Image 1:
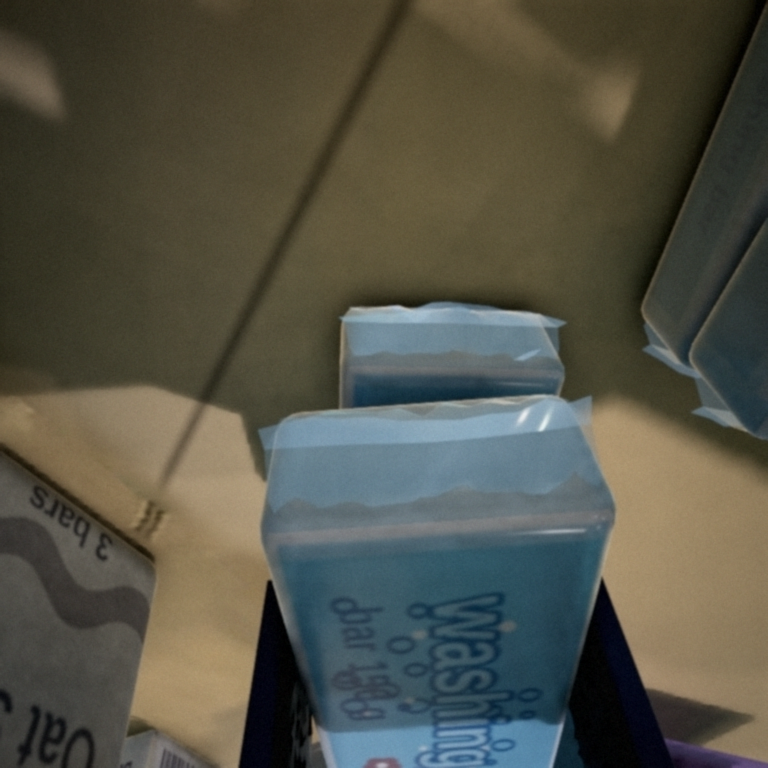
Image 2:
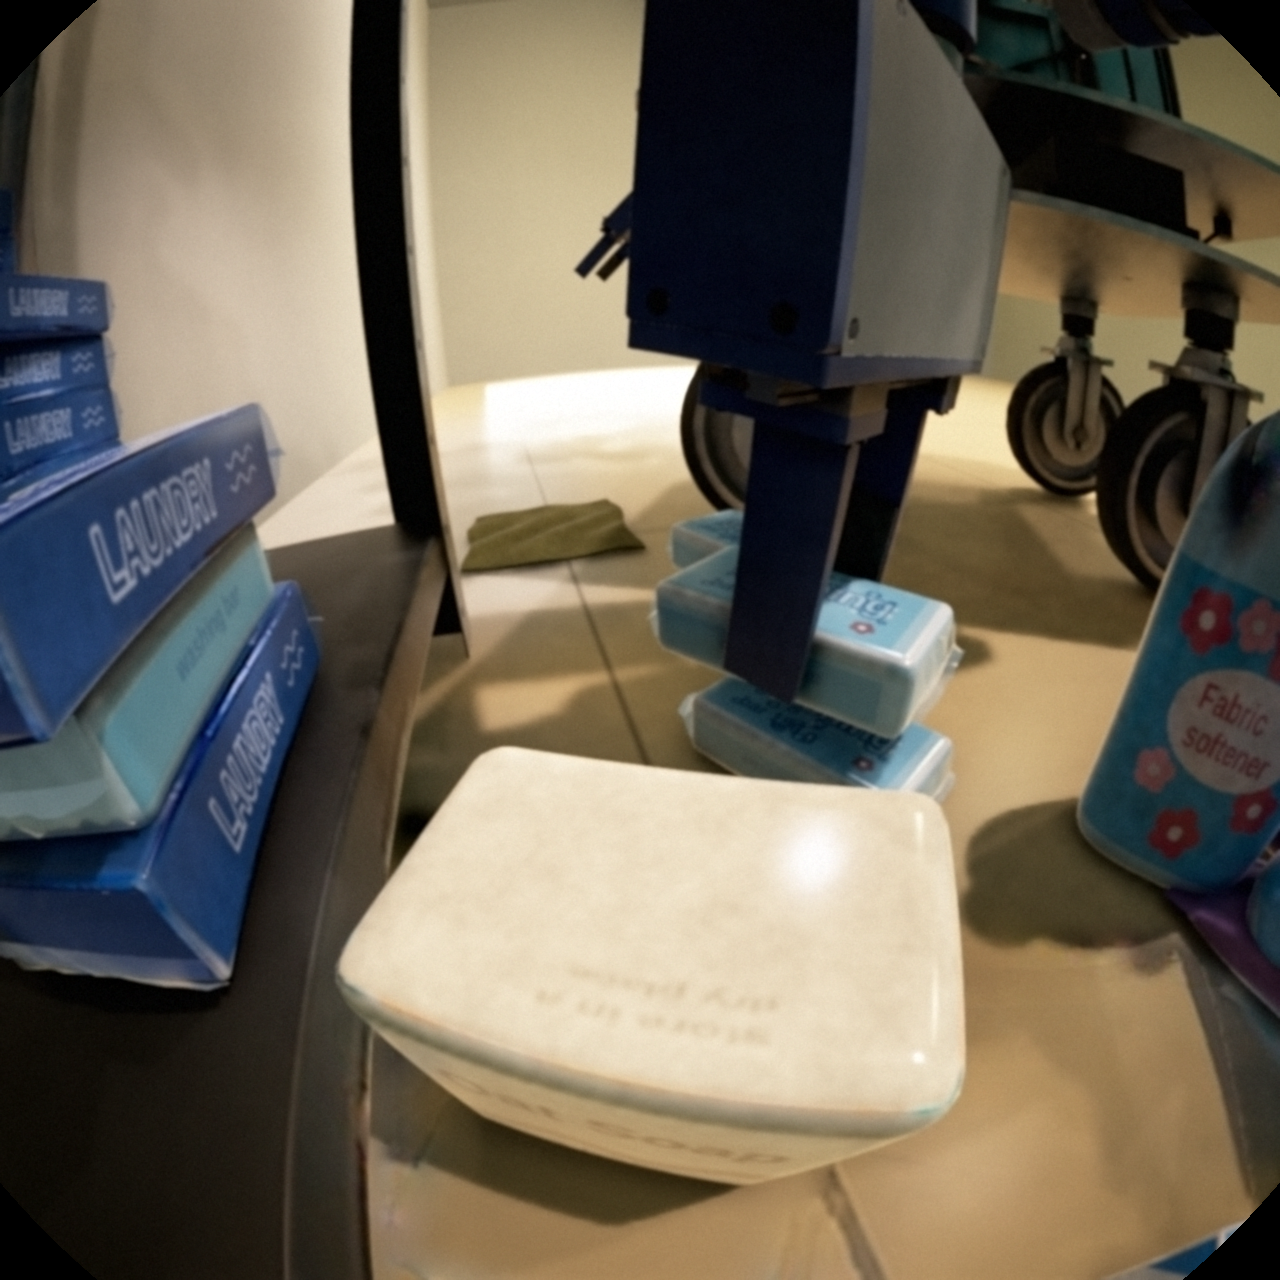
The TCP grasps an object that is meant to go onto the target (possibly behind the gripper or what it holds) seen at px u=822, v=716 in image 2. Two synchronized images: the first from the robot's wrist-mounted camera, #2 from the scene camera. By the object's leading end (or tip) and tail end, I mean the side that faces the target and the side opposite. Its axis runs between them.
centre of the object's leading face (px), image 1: (427, 566)
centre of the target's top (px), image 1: (434, 517)
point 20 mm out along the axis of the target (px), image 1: (444, 583)
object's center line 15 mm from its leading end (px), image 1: (434, 630)
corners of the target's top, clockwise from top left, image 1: (346, 369), (565, 374), (494, 617), (341, 618)
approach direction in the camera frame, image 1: [-0.04, -0.59, 0.81]
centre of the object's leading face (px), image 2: (799, 661)
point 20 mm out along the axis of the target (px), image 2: (828, 673)
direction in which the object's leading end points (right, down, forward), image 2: [0.06, 0.87, 0.50]
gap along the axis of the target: 22.9 mm
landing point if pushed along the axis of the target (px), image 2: (793, 712)
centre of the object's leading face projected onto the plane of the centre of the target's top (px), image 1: (418, 490)

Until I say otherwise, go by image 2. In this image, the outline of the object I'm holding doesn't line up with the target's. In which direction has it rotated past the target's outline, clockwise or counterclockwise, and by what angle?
Counterclockwise, 7°.

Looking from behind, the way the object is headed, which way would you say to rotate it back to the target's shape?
Clockwise.

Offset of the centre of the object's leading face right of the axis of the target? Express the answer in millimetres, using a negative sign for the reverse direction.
-11.5

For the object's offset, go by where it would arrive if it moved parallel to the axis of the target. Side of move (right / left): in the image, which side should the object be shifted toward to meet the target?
Right

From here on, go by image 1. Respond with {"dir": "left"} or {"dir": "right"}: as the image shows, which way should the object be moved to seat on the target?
{"dir": "right"}

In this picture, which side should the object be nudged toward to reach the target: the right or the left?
It should be nudged toward the right.
